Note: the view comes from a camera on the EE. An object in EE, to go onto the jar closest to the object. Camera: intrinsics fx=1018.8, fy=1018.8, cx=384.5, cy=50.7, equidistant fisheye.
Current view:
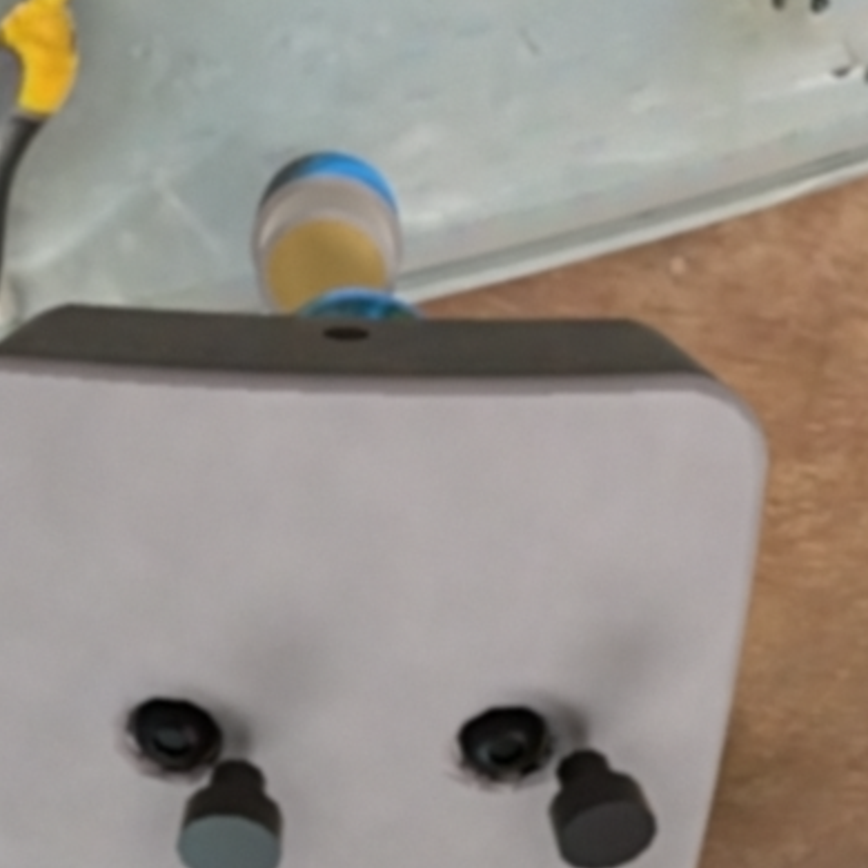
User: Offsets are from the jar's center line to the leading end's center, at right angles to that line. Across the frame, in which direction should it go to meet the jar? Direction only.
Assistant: left
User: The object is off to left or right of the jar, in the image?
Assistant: Right
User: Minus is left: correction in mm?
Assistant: -5 mm
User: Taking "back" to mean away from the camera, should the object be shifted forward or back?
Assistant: forward
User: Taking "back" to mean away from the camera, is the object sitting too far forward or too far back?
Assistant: too far back
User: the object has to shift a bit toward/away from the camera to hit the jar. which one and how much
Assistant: toward, 9 mm
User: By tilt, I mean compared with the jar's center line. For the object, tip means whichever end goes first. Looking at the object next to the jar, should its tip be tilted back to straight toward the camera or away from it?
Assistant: Its tip should be tilted back toward the camera.
